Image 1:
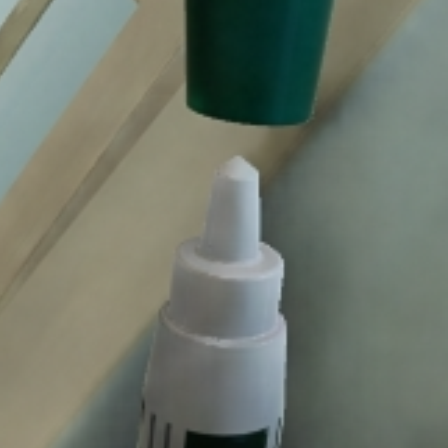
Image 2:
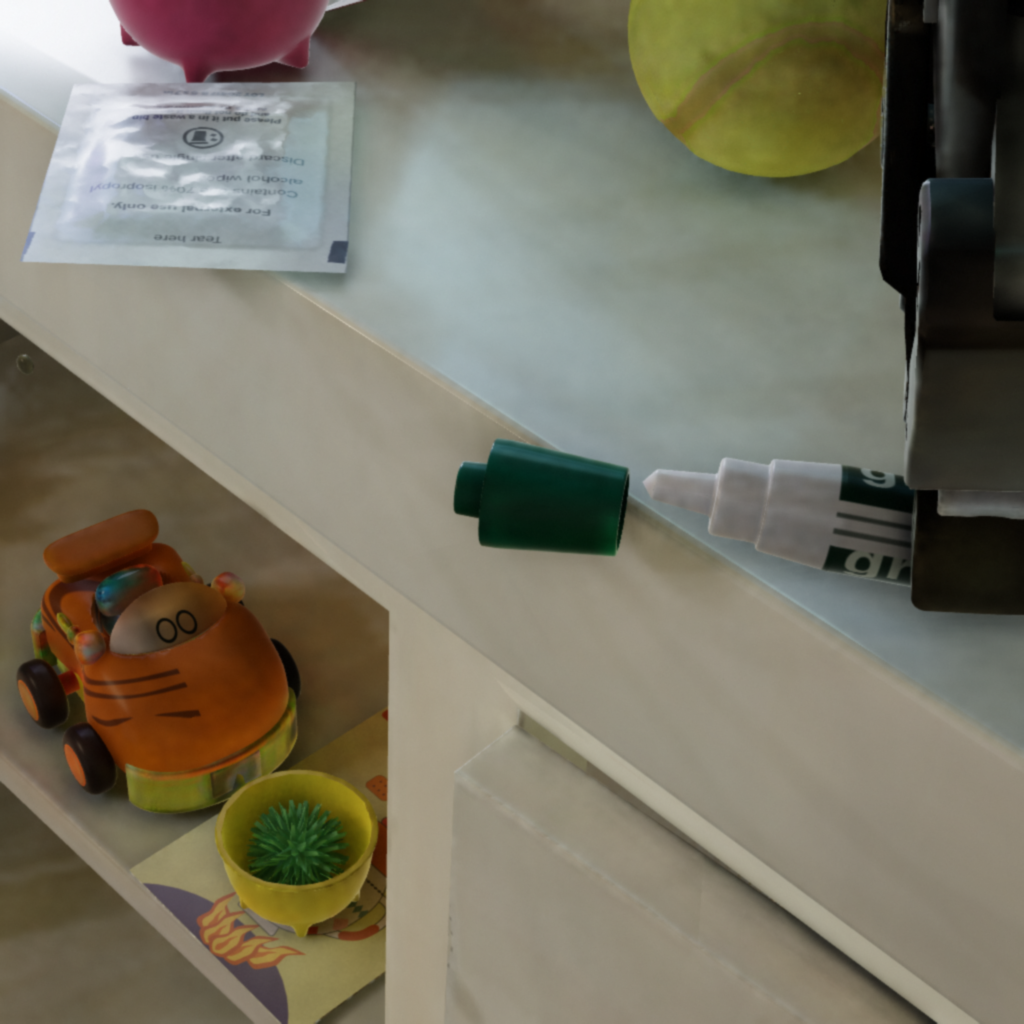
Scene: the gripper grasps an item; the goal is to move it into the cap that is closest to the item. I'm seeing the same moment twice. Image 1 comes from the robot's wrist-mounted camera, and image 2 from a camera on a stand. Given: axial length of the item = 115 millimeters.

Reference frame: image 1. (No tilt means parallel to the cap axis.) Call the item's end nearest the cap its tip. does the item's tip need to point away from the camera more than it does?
yes
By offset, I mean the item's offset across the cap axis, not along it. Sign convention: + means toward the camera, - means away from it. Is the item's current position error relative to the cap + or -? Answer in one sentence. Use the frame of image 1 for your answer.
The error is +.
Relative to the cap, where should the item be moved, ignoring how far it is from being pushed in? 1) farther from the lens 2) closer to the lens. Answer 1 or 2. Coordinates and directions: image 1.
1
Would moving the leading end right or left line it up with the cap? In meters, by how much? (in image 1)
right, 0.0007 m
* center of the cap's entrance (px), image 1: (248, 111)
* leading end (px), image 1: (238, 155)
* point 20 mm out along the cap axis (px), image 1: (231, 270)
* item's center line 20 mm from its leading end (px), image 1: (222, 316)
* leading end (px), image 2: (642, 481)
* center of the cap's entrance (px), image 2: (622, 512)
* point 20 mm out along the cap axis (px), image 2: (741, 530)
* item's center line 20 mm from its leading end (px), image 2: (763, 504)
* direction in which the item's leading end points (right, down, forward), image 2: [-0.98, -0.19, 0.06]
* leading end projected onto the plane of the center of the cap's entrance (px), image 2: (624, 479)
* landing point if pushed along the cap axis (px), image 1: (241, 129)
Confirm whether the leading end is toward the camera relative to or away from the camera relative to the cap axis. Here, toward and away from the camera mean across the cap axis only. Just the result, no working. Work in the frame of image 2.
toward
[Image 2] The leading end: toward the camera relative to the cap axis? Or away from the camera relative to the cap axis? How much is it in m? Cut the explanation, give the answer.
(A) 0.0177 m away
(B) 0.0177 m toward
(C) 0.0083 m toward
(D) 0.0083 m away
C
